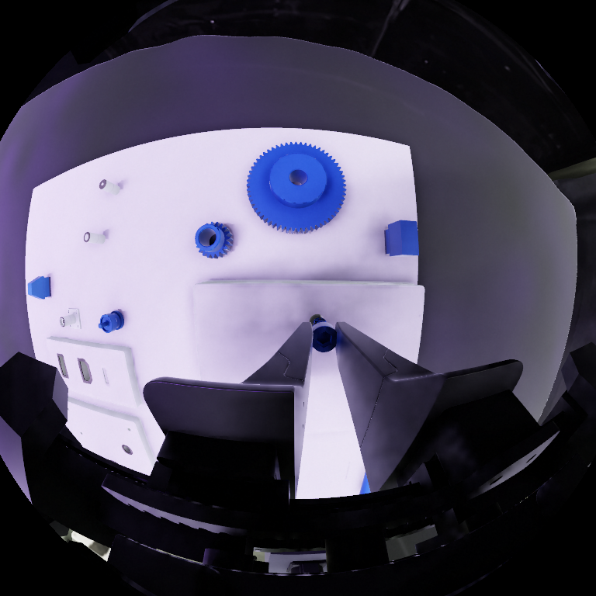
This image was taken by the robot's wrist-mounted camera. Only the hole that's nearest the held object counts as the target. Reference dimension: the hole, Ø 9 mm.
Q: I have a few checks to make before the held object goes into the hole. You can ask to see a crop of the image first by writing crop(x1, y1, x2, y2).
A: crop(260, 260, 360, 360)
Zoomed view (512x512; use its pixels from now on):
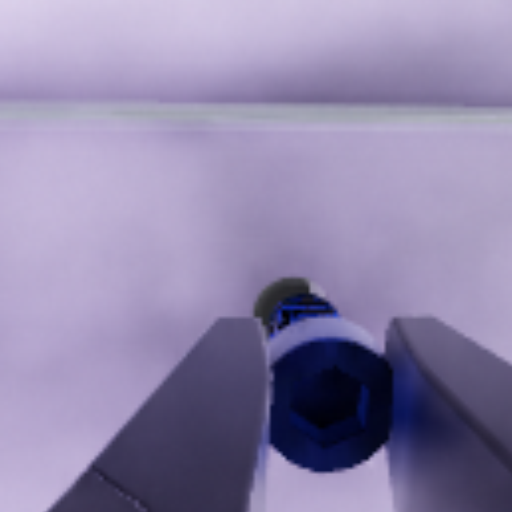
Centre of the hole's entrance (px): (292, 315)
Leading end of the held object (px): (303, 328)
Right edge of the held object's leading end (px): (341, 328)
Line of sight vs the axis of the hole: 15.4°
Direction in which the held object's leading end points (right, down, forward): [0.02, -0.14, 0.99]
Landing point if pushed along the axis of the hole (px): (295, 317)
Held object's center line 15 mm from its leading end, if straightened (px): (329, 361)
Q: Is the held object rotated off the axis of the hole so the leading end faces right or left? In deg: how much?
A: 5.9° right
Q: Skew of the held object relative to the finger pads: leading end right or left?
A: Right
